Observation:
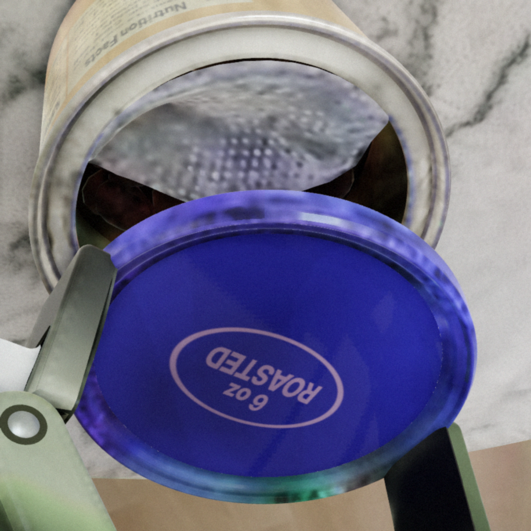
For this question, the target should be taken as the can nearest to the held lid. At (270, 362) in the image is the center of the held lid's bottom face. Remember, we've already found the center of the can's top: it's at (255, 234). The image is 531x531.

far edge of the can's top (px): (297, 370)
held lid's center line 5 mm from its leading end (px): (270, 379)
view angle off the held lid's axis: 45 deg
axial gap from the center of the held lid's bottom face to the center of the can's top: 10.8 mm
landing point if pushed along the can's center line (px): (259, 329)
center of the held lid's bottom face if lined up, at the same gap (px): (266, 265)
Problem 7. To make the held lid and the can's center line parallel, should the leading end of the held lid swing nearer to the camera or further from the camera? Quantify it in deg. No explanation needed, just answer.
3 deg nearer
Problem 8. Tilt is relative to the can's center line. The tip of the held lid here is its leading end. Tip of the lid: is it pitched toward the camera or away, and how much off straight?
Away, 3°
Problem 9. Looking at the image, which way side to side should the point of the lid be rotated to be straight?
Left
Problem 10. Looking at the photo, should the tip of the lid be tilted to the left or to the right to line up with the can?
To the left.
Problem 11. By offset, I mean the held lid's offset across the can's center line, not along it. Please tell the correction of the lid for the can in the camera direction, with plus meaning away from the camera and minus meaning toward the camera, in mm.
-25.8 mm
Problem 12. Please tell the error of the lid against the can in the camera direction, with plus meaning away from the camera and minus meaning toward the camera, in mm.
+25.8 mm
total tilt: 12 deg
